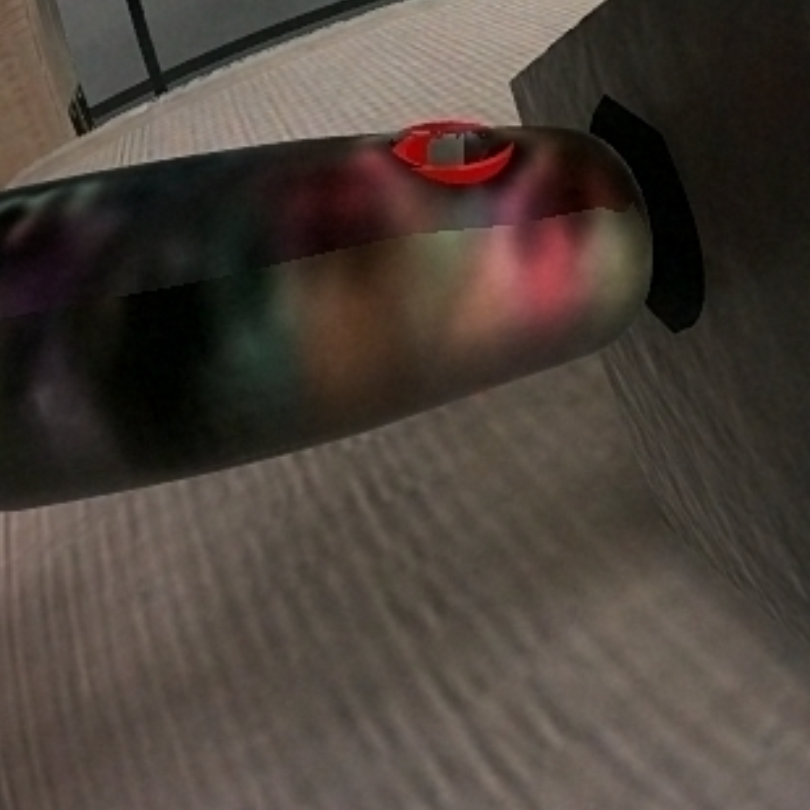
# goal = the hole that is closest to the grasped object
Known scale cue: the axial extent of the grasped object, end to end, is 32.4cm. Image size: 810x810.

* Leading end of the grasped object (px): [621, 224]
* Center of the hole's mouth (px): [639, 218]
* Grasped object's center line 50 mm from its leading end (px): [194, 331]
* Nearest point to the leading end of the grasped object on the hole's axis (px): [621, 224]
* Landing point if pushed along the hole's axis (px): [639, 217]

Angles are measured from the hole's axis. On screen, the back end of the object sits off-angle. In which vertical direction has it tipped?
Up

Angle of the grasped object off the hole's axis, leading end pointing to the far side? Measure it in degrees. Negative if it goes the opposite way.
9
